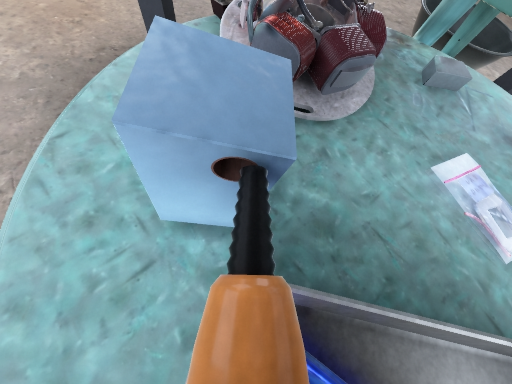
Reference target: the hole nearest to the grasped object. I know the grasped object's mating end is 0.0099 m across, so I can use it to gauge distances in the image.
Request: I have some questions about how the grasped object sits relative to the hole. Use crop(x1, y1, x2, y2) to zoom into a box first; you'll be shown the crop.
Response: crop(140, 110, 380, 350)
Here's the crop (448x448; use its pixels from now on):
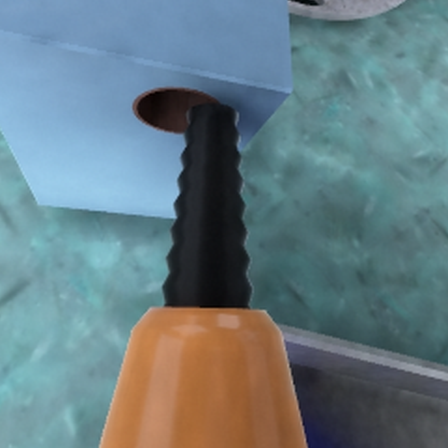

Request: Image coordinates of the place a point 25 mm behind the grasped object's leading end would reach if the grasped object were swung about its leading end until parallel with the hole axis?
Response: x=203, y=324

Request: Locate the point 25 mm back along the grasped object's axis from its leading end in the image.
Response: x=206, y=324

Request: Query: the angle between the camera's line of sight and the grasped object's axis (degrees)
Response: 61 degrees

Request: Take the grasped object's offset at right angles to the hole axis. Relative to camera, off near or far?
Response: Near

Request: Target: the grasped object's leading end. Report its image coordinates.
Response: x=212, y=113

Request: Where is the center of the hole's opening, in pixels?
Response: x=179, y=113

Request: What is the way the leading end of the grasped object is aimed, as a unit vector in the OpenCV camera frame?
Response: [0.02, -0.92, 0.39]

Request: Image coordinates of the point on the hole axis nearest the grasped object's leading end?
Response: x=178, y=120

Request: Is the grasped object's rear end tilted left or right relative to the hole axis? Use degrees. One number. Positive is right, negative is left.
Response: 1

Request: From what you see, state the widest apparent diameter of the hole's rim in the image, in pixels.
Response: 85 px

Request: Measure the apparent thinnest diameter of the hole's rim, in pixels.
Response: 42 px

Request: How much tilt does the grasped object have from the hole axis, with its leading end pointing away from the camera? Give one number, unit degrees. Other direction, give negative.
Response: -1

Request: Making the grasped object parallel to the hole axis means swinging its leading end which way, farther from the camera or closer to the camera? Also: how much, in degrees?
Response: farther, 1 degree

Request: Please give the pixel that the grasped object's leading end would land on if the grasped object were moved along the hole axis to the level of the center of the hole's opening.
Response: x=212, y=105

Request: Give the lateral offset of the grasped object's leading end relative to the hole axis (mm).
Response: 5.1 mm
